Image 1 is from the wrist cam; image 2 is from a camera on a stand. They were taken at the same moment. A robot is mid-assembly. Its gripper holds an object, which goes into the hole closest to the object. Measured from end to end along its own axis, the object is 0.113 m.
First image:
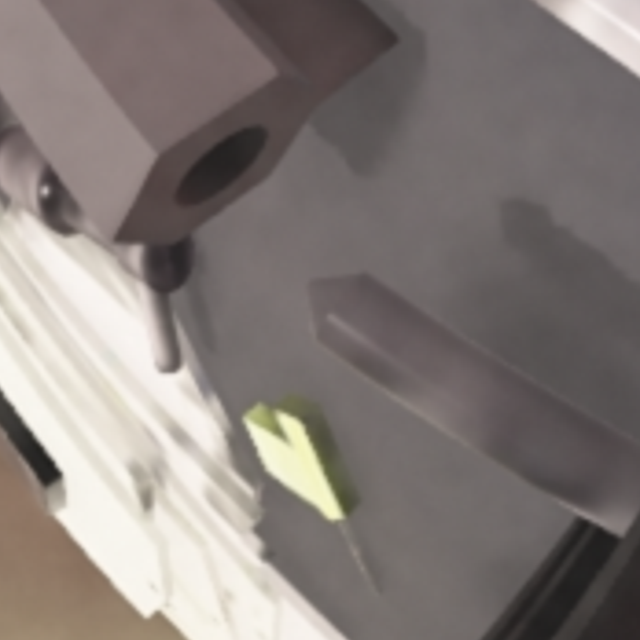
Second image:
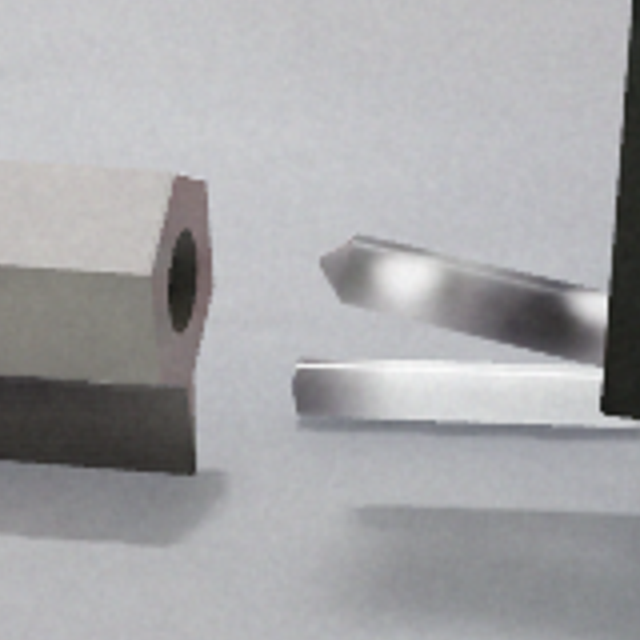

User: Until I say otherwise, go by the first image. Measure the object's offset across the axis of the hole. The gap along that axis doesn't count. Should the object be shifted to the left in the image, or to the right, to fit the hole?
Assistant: It should be shifted to the right.
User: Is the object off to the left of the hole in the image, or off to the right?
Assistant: It's off to the left.
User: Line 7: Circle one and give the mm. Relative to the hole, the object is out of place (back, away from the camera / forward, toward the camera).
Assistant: Forward, toward the camera, 3.4 mm
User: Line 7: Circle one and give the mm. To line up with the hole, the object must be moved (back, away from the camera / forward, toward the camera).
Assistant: Back, away from the camera, 3.4 mm
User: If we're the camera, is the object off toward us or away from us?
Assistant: toward us
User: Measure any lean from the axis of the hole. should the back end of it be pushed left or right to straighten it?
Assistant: left
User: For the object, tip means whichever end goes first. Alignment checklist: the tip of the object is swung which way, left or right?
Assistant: left
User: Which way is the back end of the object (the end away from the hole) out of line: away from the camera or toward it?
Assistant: Away from the camera
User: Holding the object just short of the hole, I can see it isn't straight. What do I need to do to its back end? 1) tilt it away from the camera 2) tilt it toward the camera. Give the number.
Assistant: 2
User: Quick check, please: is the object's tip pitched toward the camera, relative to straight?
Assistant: Yes
